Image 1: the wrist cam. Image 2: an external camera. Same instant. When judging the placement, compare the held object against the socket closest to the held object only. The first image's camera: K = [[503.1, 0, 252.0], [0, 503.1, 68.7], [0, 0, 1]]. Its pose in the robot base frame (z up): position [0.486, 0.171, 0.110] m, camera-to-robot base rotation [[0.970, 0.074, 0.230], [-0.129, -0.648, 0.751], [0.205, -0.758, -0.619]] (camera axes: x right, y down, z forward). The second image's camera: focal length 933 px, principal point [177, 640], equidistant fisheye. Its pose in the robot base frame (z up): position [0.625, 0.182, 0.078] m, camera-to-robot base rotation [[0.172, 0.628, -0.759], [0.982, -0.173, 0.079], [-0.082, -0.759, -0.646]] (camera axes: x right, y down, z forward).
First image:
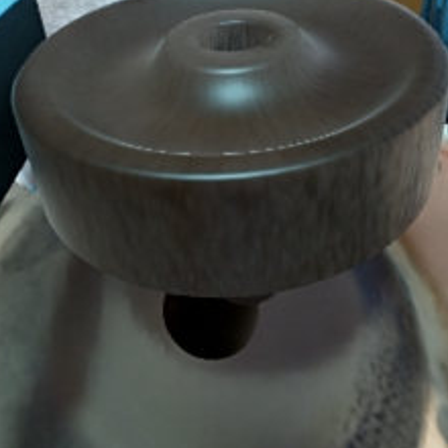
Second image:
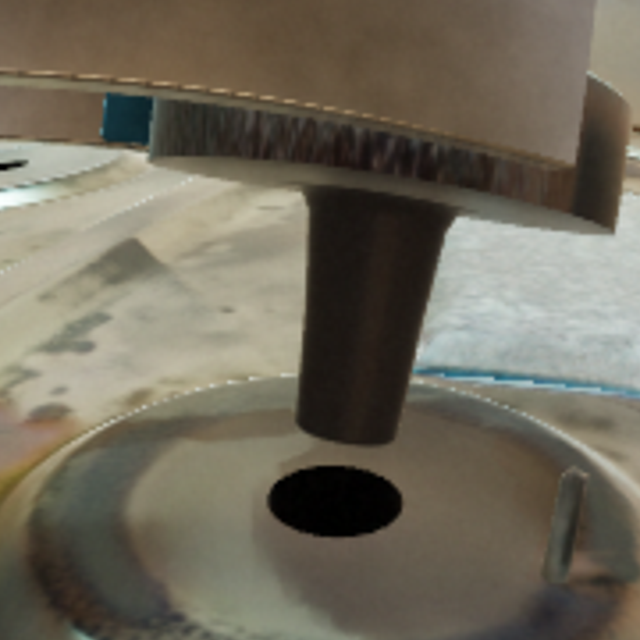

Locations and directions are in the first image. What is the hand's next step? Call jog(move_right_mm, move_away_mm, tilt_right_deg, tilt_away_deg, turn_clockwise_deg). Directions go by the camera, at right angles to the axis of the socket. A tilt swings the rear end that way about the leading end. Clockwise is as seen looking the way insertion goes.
jog(-5.1, -1.9, 17, -6, 0)
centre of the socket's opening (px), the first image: [211, 307]
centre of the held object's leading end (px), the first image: [249, 275]
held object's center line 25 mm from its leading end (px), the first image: [242, 180]
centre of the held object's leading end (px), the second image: [345, 434]
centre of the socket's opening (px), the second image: [335, 499]
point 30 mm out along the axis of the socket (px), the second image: [336, 319]
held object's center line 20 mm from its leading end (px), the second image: [365, 297]
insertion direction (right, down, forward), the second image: [0.08, 0.76, 0.65]
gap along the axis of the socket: 14 mm
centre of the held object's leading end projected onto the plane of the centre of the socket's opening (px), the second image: [343, 518]
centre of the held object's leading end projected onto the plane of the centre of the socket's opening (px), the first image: [236, 308]
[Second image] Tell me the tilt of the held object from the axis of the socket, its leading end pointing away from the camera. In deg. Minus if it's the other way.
-16
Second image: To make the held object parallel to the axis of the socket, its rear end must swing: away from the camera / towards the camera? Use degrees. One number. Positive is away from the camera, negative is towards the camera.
-16
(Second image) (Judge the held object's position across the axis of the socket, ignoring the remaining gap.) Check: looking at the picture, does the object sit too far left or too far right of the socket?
Too far right
